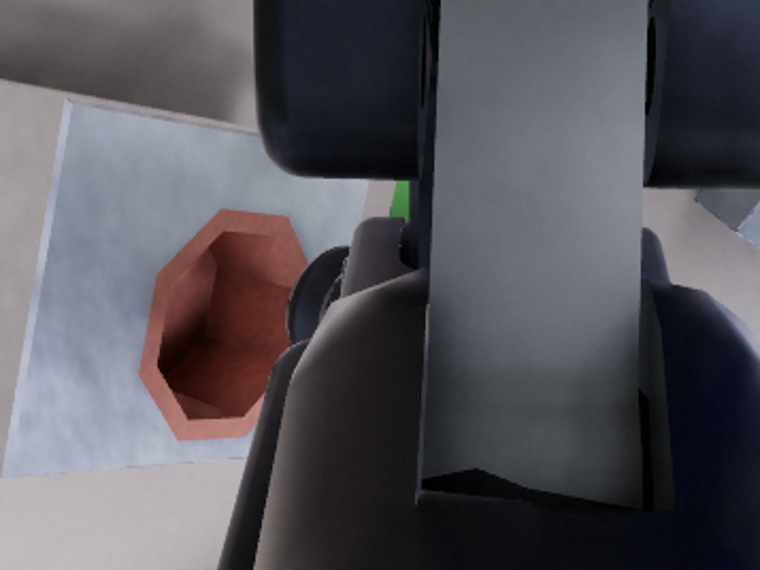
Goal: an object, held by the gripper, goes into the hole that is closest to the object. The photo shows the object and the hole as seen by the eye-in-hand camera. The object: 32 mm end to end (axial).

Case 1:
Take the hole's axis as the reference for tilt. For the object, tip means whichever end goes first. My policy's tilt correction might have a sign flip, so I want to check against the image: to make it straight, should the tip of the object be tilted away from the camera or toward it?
The tip should be tilted toward the camera.
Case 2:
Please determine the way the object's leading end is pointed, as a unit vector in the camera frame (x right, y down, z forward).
[-0.73, -0.23, 0.64]
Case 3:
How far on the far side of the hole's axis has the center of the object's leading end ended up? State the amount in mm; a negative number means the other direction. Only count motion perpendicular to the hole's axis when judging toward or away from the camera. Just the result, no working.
3.4
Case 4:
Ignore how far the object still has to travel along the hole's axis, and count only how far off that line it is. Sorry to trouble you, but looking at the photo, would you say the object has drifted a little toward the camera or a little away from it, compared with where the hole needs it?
away
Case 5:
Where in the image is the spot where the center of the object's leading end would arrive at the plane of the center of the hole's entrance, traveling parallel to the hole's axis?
(263, 288)
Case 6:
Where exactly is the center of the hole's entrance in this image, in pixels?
(233, 327)
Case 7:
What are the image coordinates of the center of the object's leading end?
(323, 306)
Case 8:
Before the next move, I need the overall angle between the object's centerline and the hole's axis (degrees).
4°
